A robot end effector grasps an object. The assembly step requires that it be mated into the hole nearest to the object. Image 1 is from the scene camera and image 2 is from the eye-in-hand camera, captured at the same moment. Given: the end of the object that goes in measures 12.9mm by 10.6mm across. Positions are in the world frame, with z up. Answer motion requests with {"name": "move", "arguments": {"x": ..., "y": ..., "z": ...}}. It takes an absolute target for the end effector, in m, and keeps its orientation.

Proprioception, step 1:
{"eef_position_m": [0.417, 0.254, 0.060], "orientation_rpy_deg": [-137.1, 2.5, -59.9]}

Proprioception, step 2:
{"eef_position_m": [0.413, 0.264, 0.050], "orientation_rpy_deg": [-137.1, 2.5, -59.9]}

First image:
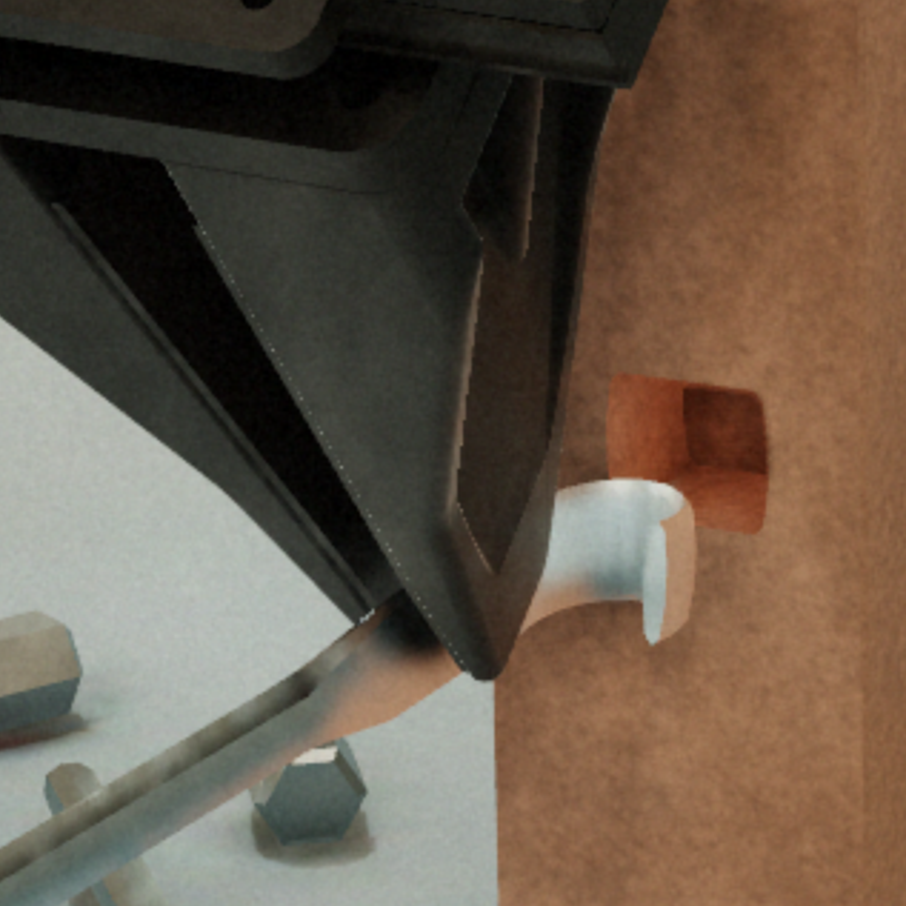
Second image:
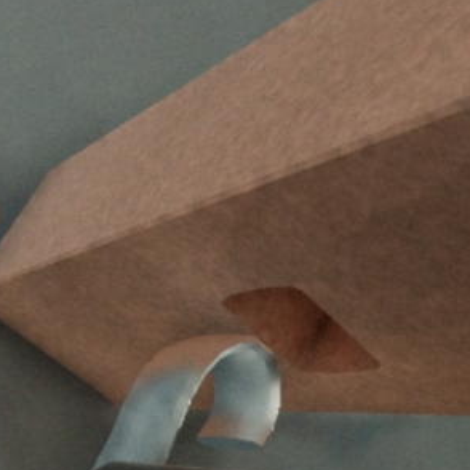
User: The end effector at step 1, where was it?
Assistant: [0.417, 0.254, 0.060]

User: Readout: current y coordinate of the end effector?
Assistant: 0.264 m

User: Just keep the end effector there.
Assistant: {"name": "move", "arguments": {"x": 0.413, "y": 0.264, "z": 0.050}}

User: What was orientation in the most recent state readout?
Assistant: [-137.1, 2.5, -59.9]
